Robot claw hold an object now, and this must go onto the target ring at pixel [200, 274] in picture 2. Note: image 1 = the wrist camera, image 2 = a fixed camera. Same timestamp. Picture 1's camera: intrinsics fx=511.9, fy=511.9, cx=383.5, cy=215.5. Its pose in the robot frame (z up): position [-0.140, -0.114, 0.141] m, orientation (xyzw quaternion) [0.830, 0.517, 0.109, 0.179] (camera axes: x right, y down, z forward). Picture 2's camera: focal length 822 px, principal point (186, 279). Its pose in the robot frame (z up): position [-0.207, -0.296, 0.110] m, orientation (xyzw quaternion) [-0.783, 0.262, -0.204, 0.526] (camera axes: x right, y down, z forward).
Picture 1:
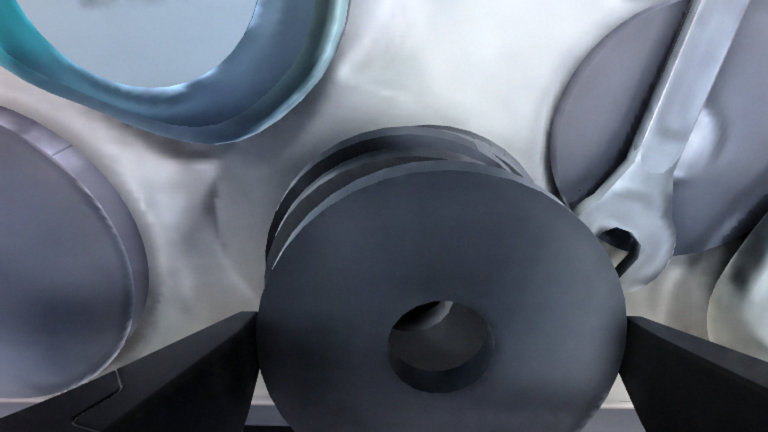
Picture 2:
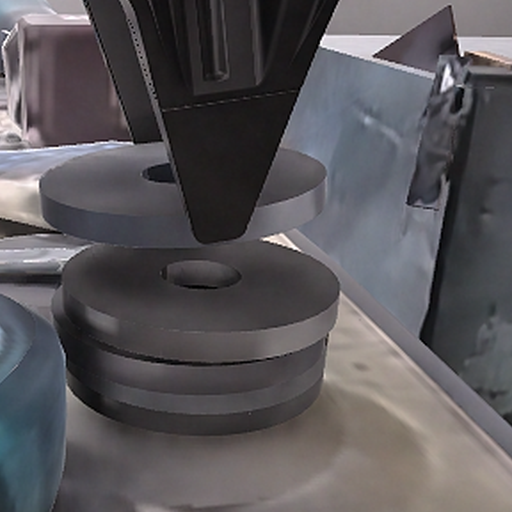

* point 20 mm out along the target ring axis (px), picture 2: (204, 202)
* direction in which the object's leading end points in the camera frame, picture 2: [0.04, 0.92, 0.38]
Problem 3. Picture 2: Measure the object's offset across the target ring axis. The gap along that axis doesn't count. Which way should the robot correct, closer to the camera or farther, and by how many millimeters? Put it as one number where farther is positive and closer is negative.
-3.4 mm
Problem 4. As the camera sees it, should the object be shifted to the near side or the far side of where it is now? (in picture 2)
the near side
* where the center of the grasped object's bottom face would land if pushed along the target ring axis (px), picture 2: (180, 268)
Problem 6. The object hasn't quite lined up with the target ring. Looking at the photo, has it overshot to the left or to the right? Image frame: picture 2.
It has overshot to the left.
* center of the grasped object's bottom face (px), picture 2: (183, 200)
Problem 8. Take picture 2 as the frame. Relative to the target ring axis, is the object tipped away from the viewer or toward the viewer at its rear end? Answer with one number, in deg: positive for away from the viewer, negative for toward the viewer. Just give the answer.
-1
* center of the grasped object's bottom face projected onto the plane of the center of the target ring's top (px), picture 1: (429, 281)
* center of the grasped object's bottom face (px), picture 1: (436, 328)
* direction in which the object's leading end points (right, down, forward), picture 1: [0.00, -0.33, 0.94]
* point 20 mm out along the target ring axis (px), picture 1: (414, 347)
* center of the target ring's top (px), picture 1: (410, 296)
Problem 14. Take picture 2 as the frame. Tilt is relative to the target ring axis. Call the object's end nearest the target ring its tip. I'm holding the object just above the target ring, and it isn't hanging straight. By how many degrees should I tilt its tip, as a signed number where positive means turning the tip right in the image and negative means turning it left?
-5°
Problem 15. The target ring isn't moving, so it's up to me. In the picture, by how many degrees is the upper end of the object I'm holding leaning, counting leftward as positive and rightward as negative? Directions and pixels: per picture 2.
5°
